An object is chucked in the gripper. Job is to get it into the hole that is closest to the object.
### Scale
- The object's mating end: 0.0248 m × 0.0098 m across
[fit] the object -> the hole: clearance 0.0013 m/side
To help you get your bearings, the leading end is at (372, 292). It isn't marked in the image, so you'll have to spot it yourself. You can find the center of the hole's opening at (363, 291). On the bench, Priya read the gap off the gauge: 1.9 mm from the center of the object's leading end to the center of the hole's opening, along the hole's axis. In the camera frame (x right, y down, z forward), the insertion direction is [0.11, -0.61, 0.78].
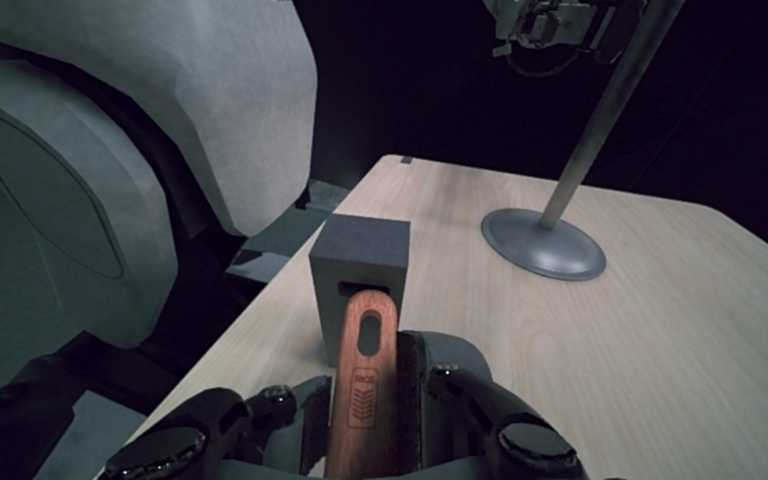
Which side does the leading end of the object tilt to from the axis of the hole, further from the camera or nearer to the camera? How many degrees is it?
Nearer, 17 degrees
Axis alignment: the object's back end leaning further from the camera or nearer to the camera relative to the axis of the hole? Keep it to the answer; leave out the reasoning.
Further
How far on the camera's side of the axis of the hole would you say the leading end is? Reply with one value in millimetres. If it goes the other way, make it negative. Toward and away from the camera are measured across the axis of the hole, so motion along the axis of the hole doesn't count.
3.5
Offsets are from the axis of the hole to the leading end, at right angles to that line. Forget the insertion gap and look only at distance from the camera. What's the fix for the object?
Move it away from the camera.
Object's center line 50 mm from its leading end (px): (363, 411)
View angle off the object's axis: 68 degrees
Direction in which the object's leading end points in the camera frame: [0.04, -0.83, 0.56]
